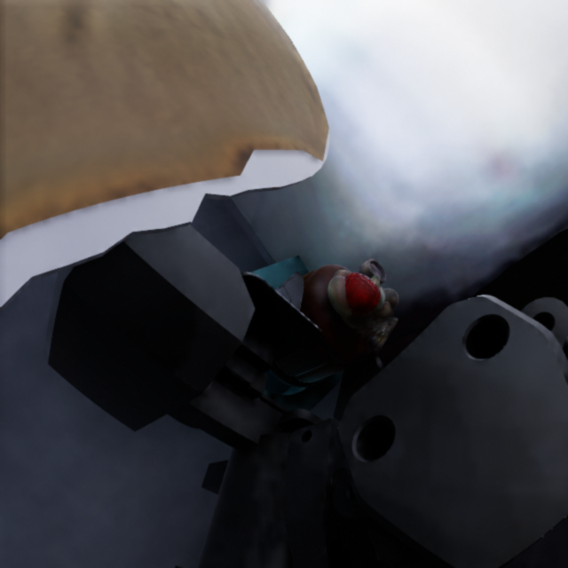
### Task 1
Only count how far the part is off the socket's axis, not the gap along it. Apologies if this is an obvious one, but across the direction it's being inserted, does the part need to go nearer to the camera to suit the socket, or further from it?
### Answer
nearer

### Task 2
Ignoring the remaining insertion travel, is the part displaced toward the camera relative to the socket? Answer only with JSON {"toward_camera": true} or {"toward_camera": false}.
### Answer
{"toward_camera": false}

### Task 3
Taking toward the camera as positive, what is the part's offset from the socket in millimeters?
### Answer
-7 mm

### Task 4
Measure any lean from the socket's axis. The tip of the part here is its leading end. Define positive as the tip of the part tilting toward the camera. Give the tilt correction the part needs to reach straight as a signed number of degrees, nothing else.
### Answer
-4
